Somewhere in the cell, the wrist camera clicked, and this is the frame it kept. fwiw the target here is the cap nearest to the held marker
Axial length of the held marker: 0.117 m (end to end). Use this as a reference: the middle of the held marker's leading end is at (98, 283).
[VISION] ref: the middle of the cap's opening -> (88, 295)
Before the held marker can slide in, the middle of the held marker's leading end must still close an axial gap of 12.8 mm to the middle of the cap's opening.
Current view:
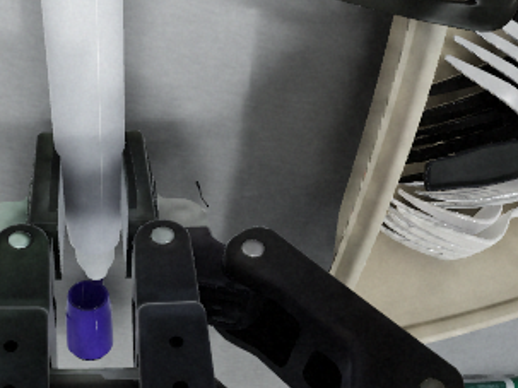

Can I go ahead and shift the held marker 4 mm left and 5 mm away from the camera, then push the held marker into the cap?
Yes. It's already straight, so go ahead.

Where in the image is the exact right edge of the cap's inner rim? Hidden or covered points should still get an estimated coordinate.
(106, 294)

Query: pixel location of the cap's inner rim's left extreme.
(70, 295)

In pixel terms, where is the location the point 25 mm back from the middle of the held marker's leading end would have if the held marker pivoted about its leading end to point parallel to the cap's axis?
(96, 230)

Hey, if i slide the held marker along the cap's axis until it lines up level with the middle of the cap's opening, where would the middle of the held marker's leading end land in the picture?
(98, 306)
